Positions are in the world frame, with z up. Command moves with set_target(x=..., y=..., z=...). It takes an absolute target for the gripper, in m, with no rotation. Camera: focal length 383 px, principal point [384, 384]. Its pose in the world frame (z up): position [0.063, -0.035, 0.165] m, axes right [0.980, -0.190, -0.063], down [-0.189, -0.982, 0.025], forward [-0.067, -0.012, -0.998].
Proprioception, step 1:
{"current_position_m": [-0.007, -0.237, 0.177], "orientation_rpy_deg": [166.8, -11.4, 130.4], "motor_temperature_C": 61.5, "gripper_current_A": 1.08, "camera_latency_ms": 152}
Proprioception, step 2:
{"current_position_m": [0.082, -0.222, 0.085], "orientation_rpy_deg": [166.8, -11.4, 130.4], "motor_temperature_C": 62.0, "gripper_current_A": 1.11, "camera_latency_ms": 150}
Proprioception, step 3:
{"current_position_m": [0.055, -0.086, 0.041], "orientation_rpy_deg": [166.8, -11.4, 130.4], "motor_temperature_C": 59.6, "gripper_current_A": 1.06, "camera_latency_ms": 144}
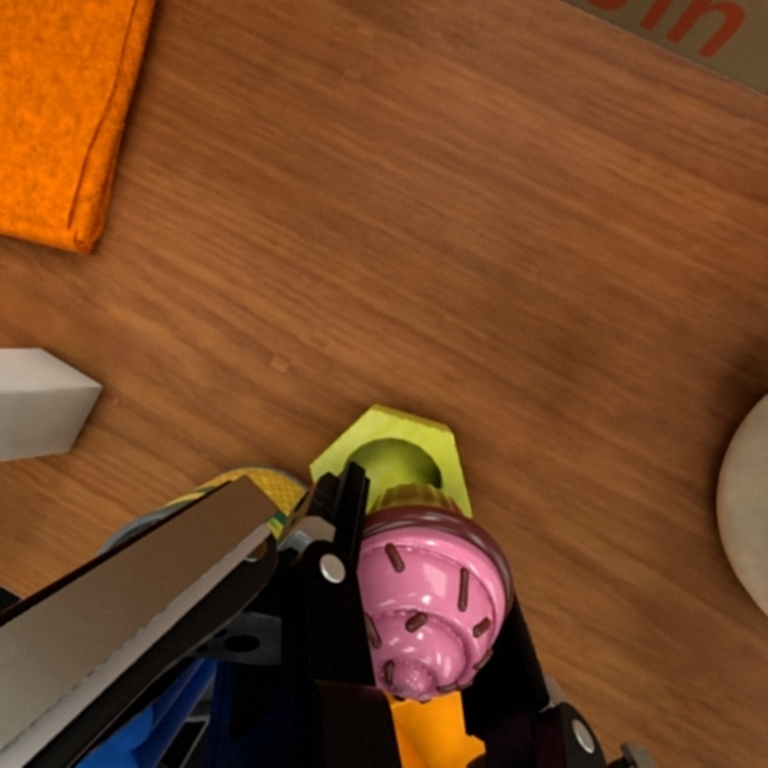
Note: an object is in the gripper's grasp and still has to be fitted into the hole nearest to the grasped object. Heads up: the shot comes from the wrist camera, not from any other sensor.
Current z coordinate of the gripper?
0.041 m
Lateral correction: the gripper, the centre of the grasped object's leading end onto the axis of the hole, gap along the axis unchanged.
set_target(x=0.048, y=-0.078, z=0.041)
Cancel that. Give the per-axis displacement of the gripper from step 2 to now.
[-0.027, 0.136, -0.044]
